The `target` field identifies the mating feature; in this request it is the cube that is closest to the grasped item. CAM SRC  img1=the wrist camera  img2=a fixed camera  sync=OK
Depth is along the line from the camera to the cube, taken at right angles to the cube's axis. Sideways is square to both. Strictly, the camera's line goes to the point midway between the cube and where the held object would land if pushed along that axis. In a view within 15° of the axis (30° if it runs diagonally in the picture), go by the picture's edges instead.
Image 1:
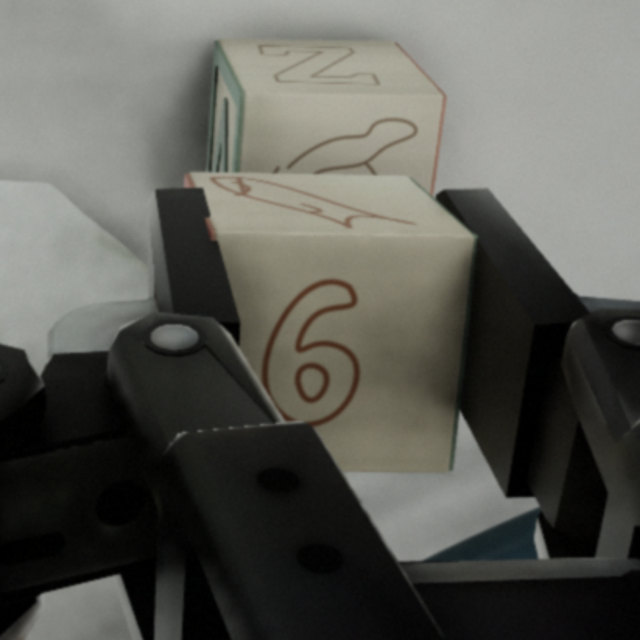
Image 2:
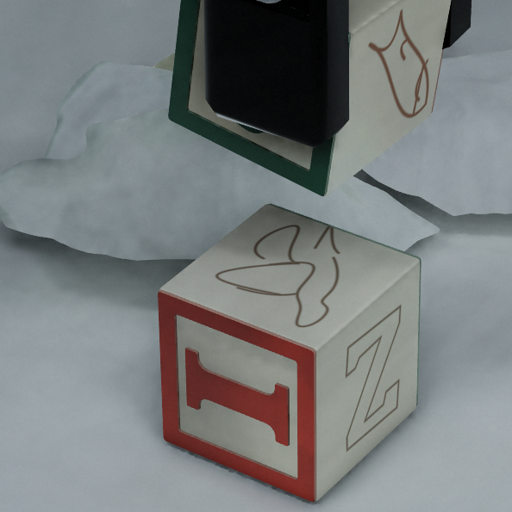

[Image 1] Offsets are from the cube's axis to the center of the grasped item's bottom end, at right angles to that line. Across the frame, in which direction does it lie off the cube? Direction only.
left
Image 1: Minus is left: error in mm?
-11.3 mm
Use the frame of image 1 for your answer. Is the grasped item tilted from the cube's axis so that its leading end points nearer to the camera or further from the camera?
further
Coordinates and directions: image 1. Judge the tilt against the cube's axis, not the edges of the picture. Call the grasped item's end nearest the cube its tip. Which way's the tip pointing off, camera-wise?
Away from the camera.
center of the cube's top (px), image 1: (334, 187)
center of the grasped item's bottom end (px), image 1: (290, 278)
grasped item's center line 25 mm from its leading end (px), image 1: (327, 342)
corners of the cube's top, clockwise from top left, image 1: (240, 91), (449, 94), (423, 277), (226, 276)
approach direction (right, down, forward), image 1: [-0.05, -0.40, 0.91]
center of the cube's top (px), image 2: (290, 272)
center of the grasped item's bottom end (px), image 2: (301, 117)
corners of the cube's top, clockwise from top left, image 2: (154, 289), (267, 200), (423, 256), (315, 351)
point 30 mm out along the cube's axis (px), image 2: (289, 107)
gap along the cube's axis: 2.16 cm
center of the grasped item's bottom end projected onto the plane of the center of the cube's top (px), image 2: (301, 233)
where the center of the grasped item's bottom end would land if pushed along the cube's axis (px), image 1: (264, 216)
